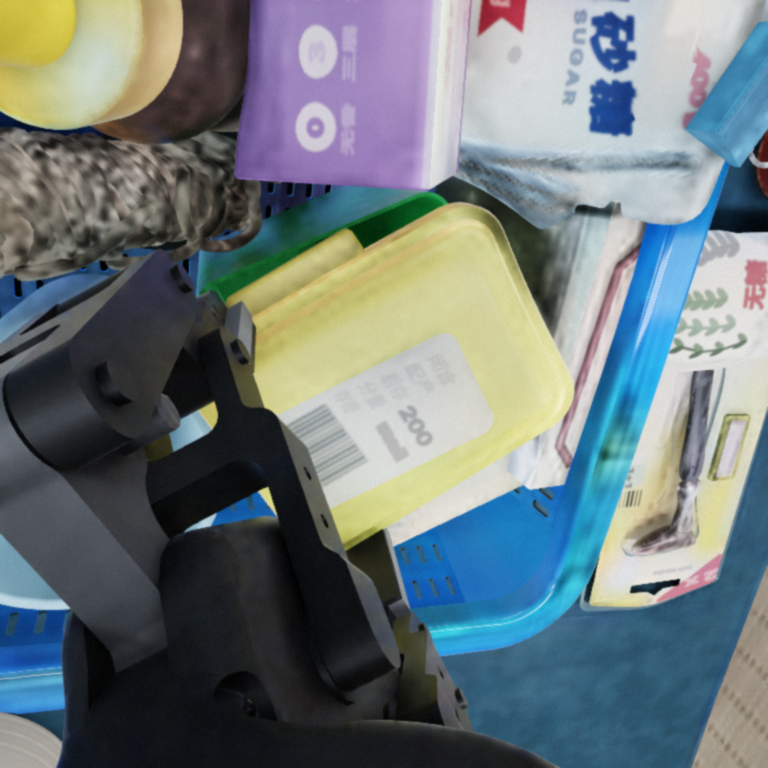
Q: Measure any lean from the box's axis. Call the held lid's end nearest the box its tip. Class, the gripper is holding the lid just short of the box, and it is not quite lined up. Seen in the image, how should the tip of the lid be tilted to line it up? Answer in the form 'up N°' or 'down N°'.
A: up 4°

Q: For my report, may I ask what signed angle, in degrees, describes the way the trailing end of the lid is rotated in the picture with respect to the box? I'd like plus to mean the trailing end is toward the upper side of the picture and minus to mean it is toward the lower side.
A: +4°

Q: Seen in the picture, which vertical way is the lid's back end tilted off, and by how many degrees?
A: Up, 4°

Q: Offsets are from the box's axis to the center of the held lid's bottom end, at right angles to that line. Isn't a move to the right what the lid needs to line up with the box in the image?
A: Yes

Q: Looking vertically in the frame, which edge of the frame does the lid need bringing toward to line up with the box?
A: The bottom edge

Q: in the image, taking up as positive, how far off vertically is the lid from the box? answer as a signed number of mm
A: +1 mm

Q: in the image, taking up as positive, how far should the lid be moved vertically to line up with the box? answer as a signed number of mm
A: -1 mm

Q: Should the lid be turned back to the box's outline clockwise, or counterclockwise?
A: clockwise

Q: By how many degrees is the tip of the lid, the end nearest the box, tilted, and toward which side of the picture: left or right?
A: 3° to the right

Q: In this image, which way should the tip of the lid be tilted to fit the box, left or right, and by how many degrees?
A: Left, 3 degrees
